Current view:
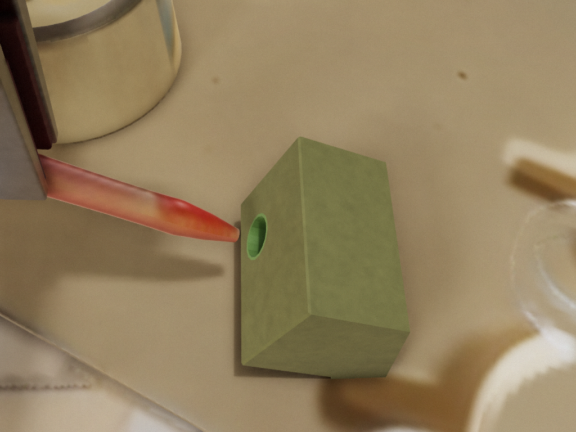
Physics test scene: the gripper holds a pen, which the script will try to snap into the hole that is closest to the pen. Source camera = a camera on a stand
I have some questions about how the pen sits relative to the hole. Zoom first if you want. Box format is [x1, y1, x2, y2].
[70, 140, 270, 340]
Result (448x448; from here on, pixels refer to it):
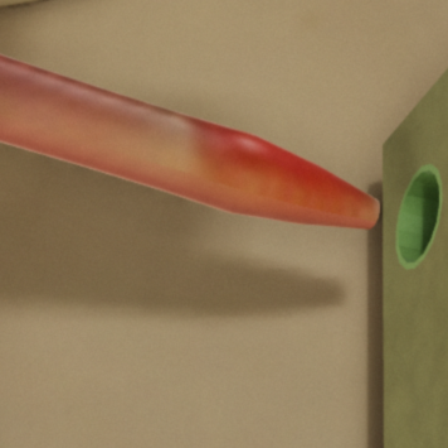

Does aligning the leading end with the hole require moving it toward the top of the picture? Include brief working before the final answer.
Leading end at (371, 214), hole at (418, 216)
Gap along the axis ≈ 8.0 mm
Pushed straight in, it lands at (424, 225)
Its miss has a component of 7.8 px toward the bottom of the picture
Scale that way ≈ 7.18 px/mm
Offset = 7.8 / 7.18 = 1.1 mm
Final answer: Yes

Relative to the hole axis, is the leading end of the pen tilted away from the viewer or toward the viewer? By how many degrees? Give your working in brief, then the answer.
If it were straight, the pen would be seen about 69° from end-on
It's seen about 63° from end-on
Its back end leans 69 - 63 = 6° toward the viewer, so its leading end points away from the viewer
Final answer: Away, 6°

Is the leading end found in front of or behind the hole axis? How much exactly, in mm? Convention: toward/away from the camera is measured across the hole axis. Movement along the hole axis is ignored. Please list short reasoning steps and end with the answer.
Leading end at (371, 214), hole at (418, 216)
Gap along the axis ≈ 8.0 mm
Pushed straight in, it lands at (424, 225)
Its miss has a component of 7.6 px toward the viewer
Scale that way ≈ 2.77 px/mm
Offset = 7.6 / 2.77 = 2.7 mm
Final answer: In front, 2.7 mm
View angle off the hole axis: 67°
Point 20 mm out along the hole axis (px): (284, 186)
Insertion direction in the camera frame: [0.88, 0.21, 0.42]
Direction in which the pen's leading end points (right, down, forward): [0.81, 0.28, 0.51]
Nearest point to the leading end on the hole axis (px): (366, 204)
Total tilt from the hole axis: 8°
